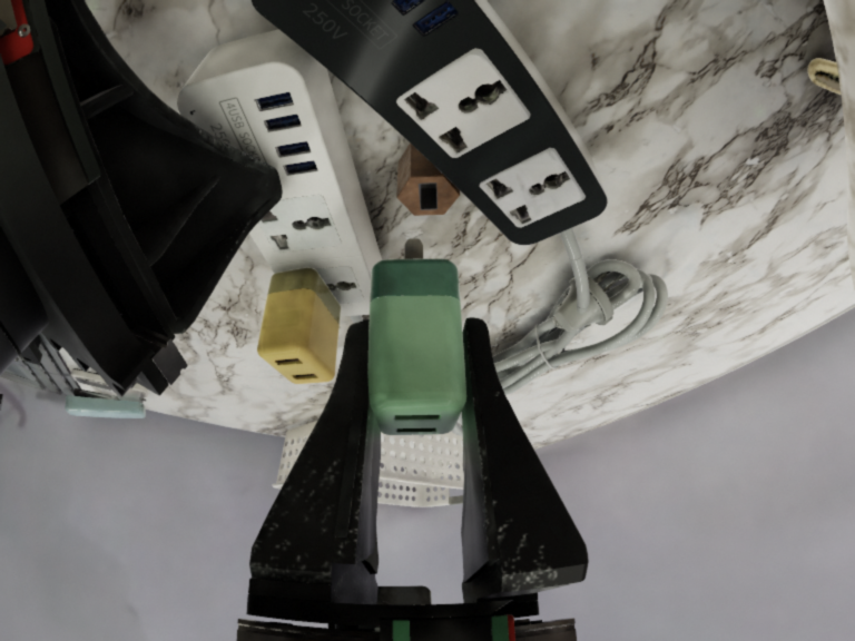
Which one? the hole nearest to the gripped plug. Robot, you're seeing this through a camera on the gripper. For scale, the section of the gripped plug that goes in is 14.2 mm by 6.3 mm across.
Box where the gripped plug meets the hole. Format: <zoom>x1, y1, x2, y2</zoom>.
<zoom>250, 100, 570, 420</zoom>
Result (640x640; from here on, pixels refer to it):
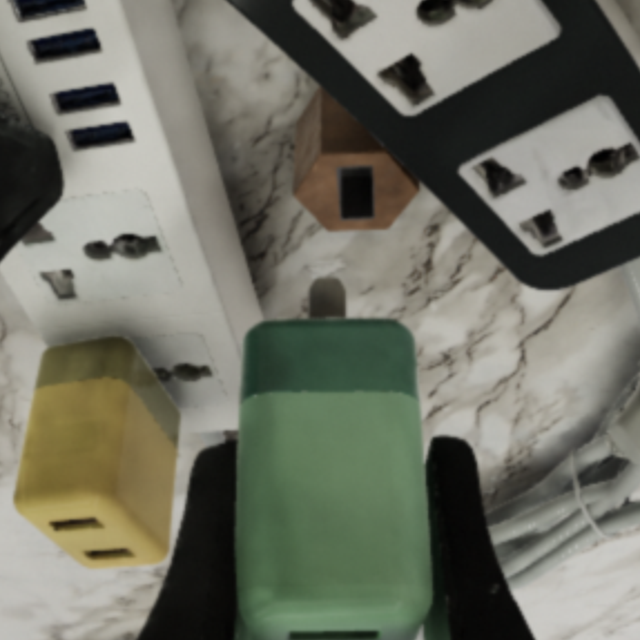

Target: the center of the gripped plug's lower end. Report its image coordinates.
x=326, y=300

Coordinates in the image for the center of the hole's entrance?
x=356, y=193

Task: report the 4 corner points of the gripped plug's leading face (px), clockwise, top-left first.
x=311, y=276, x=342, y=276, x=340, y=321, x=311, y=322

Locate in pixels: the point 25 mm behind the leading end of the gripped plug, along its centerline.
x=328, y=426

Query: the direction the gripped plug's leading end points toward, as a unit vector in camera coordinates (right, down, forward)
[-0.03, -0.90, 0.43]

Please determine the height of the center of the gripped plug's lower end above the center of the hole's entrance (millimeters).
36.3

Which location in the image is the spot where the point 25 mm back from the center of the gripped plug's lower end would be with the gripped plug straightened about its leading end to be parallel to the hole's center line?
x=325, y=420

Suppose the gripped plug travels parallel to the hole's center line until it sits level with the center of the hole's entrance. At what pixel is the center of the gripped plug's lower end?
x=327, y=162

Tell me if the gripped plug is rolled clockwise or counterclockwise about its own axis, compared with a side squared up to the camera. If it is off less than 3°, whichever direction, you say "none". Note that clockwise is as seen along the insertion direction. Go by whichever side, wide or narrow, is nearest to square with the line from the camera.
none

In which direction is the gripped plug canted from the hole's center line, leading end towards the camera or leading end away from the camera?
Towards

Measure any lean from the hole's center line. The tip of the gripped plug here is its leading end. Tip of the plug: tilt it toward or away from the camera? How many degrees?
Away, 4°

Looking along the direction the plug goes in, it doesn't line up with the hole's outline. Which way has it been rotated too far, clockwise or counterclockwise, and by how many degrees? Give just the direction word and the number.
clockwise 4

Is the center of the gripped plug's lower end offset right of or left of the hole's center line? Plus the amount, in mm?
5.8 mm left

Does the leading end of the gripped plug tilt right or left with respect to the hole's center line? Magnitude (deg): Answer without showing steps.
1° left

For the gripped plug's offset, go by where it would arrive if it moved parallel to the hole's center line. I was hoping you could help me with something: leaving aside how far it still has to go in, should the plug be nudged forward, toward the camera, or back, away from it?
back

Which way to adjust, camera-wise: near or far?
Far.
